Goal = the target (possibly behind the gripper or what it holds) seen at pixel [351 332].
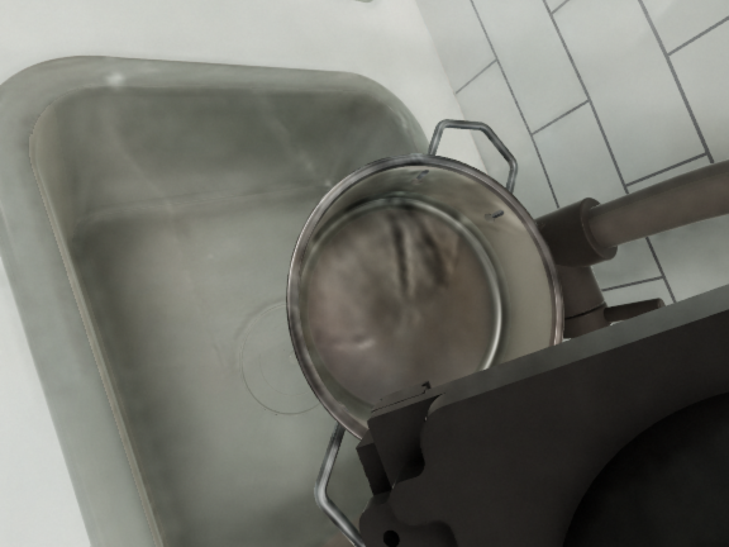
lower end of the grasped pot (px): (407, 304)
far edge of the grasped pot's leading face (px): (494, 280)
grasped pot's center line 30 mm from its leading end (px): (443, 294)
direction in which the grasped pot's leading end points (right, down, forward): [-0.38, 0.23, 0.89]
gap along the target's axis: 23 mm
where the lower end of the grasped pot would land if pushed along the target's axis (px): (374, 314)
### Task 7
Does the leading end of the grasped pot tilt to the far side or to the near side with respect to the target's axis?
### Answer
far side
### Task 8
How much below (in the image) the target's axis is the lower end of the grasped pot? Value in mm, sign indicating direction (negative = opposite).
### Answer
-4
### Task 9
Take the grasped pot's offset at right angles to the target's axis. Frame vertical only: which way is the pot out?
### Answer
Toward the top
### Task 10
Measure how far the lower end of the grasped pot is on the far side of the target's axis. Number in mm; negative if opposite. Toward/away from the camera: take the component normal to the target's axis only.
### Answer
13
